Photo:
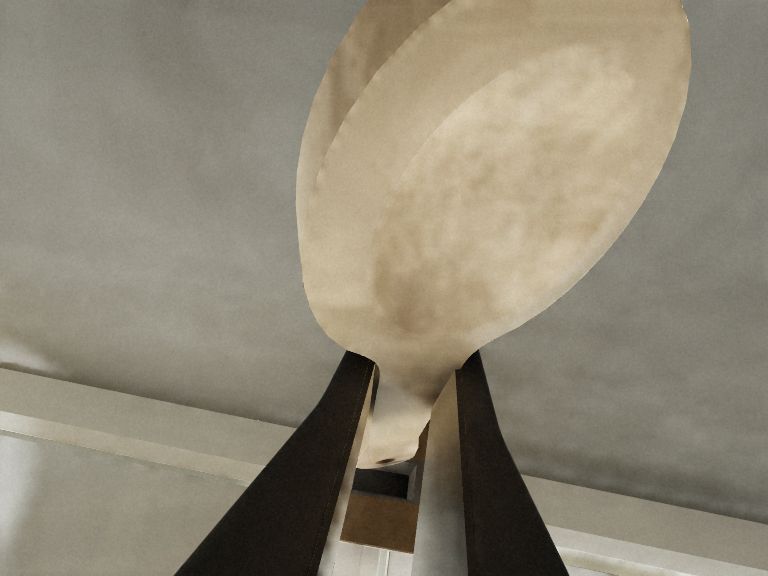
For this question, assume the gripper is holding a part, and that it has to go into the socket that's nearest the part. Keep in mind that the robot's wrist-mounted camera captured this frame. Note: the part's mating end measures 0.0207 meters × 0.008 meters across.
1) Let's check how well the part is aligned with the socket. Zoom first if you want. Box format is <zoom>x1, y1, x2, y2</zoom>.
<zoom>310, 390, 440, 520</zoom>
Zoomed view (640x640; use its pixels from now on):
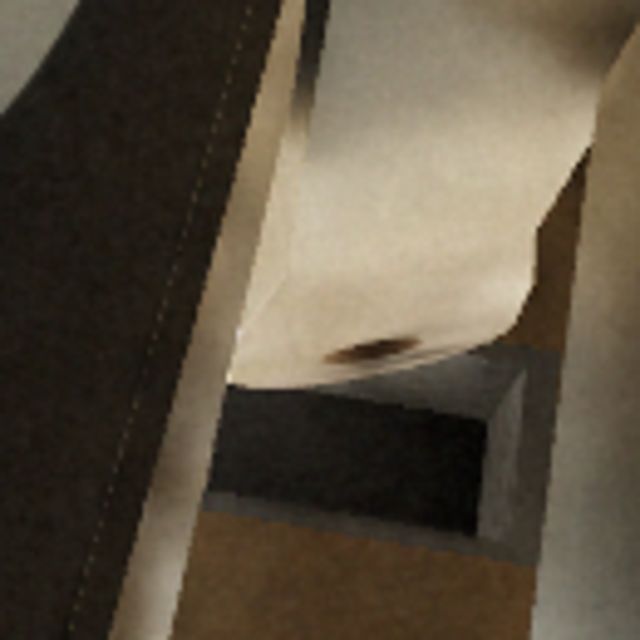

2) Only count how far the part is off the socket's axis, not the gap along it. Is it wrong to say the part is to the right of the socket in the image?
Yes

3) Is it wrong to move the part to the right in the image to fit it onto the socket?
No

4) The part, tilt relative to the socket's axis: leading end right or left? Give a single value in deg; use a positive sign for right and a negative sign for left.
-1

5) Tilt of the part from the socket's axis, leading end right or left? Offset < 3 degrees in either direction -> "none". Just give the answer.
none

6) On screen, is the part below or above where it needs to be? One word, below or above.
above

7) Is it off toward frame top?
Yes

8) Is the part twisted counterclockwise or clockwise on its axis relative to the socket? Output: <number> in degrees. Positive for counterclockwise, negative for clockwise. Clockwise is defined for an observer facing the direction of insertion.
+19

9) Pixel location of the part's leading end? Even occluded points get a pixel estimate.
(352, 321)

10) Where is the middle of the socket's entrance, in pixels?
(362, 424)

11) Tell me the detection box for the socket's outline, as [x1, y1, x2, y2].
[192, 312, 526, 542]

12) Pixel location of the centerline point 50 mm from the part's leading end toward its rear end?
(412, 134)

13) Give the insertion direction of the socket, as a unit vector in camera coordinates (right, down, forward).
[-0.05, 0.56, 0.83]

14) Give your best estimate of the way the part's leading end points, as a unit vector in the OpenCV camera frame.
[-0.07, 0.56, 0.83]

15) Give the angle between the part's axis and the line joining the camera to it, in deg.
11 degrees

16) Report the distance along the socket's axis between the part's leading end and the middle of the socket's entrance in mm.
Unclear when looking along the axis: probably 14 to 33 mm. A look from the side would help.

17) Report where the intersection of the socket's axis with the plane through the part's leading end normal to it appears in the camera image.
(377, 379)

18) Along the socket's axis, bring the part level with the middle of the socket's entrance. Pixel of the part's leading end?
(340, 372)

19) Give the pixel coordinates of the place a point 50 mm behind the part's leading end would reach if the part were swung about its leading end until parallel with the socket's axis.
(396, 135)

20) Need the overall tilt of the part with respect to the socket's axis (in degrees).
1 degree
